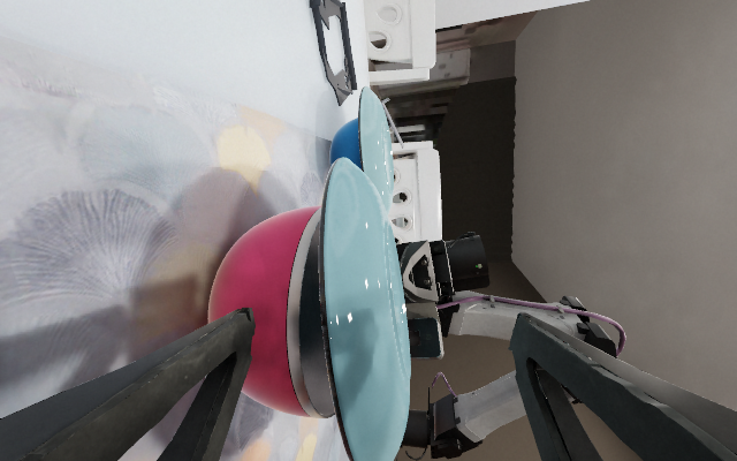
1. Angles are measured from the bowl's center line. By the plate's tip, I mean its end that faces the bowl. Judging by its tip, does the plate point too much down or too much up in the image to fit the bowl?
down
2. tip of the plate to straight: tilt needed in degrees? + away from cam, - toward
+2°
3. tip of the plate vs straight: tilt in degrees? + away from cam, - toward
-2°
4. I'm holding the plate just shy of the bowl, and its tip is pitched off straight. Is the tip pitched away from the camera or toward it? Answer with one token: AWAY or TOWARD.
TOWARD
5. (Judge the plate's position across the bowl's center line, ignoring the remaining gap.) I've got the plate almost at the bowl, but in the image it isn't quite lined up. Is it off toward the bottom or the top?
top
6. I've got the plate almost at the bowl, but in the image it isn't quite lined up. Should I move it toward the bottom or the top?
bottom
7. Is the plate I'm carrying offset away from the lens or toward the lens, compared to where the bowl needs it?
It's offset away from the lens.
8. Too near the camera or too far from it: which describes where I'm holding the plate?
Too far from it.
